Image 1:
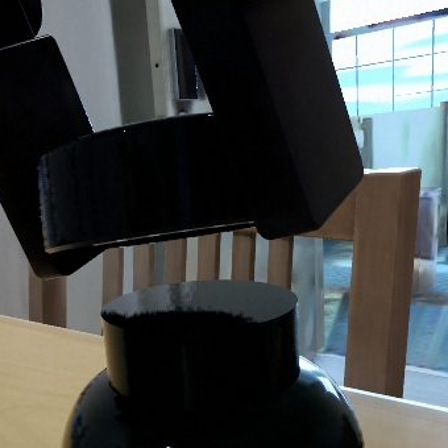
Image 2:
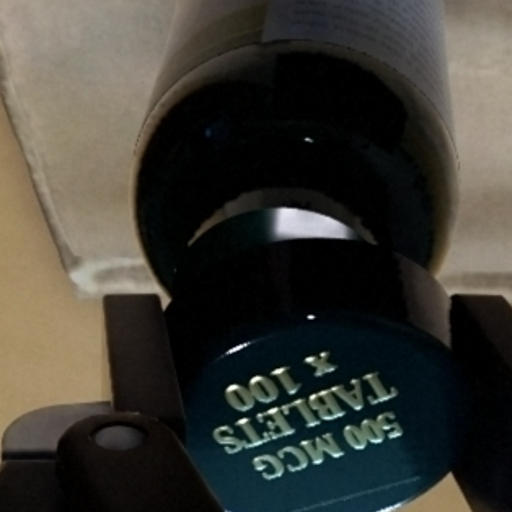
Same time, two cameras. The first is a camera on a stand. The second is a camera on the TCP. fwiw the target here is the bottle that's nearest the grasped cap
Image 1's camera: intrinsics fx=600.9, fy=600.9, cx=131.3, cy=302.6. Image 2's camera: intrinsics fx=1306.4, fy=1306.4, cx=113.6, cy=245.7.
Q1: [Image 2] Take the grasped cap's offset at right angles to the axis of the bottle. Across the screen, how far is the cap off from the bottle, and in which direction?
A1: 3.3 mm to the right

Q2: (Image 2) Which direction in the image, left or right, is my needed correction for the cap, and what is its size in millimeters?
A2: Left, 3.3 mm

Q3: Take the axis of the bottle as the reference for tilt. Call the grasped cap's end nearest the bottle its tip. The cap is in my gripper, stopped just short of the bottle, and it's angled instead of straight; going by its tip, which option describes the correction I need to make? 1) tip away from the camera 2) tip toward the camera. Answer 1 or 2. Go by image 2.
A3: 1

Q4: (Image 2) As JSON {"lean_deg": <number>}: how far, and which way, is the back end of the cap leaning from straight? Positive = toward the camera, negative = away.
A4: {"lean_deg": -7}

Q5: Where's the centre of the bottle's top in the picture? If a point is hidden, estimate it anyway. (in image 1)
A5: (196, 302)

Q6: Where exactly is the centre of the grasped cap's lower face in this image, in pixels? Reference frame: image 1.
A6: (173, 237)

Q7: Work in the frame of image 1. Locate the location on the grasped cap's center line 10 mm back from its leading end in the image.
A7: (164, 172)

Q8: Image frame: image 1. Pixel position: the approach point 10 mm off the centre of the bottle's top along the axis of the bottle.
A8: (192, 239)

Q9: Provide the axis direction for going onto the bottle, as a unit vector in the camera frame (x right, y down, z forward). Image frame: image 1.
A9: [0.10, 0.96, 0.25]

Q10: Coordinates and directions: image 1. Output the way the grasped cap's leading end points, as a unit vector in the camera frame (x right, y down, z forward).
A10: [0.14, 0.99, 0.07]

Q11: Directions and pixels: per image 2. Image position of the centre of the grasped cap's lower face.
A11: (303, 351)

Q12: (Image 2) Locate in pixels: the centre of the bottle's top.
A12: (282, 302)

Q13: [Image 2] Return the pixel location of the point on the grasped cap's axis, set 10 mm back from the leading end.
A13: (312, 408)

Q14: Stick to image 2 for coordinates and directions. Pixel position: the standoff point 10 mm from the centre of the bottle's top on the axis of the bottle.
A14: (278, 347)

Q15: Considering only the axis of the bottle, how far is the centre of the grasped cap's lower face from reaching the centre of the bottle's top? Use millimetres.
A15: 10.3 mm

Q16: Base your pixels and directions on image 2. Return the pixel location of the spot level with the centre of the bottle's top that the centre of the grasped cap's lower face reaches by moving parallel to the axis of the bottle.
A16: (306, 304)

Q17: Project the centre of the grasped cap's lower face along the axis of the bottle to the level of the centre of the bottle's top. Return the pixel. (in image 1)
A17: (178, 301)
